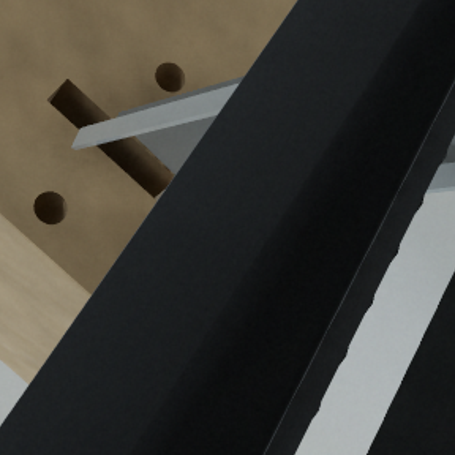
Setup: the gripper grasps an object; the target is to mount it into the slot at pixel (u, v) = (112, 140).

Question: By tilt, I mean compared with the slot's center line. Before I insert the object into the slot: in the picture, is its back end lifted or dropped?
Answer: Dropped
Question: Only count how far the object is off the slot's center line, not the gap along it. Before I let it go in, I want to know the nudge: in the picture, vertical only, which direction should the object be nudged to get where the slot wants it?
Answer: Up
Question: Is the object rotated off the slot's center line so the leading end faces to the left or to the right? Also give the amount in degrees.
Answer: Left, 10°
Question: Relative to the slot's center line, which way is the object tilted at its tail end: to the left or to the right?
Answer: Right
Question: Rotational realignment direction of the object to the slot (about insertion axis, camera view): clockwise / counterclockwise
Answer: clockwise
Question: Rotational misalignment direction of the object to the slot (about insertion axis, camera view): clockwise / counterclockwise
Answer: counterclockwise
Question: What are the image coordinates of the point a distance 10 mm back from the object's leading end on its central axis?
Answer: [175, 165]
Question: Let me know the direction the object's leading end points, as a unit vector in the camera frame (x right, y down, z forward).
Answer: [-0.54, 0.08, 0.84]
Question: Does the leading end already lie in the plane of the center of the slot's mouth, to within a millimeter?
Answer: No
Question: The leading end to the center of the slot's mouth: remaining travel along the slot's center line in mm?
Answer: 5 mm
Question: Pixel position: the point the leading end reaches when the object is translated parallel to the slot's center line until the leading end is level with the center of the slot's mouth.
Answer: [125, 183]
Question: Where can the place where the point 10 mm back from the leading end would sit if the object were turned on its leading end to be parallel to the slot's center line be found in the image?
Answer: [163, 149]
